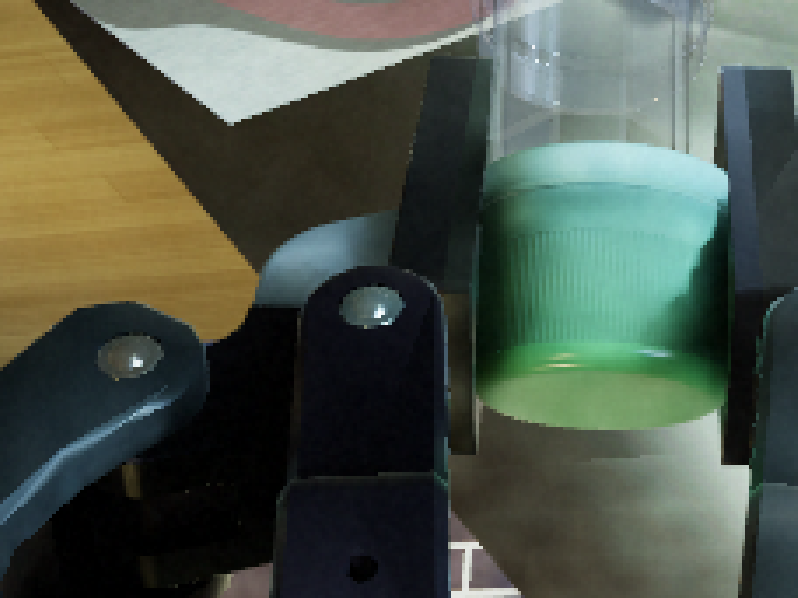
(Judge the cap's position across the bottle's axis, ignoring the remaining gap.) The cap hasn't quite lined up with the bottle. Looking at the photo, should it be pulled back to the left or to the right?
It should be pulled back to the left.
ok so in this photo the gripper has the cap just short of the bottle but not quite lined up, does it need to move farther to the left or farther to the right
farther to the left
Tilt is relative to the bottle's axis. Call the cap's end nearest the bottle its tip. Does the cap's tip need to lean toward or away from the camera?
It needs to lean away from the camera.
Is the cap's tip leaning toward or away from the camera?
It's leaning toward the camera.
